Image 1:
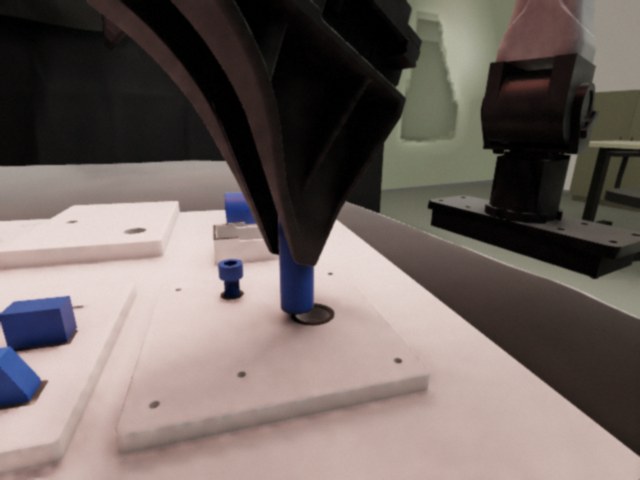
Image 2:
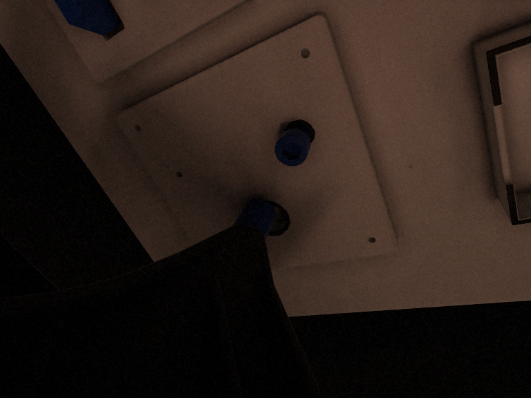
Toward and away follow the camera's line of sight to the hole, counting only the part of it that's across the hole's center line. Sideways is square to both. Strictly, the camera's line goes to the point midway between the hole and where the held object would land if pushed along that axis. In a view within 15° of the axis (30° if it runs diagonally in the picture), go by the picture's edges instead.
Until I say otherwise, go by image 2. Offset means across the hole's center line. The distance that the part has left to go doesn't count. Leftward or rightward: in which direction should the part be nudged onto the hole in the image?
Rightward

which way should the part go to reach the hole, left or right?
right

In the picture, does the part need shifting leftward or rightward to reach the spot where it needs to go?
It needs shifting rightward.

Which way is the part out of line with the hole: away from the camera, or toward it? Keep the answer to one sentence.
It is out of line toward the camera.
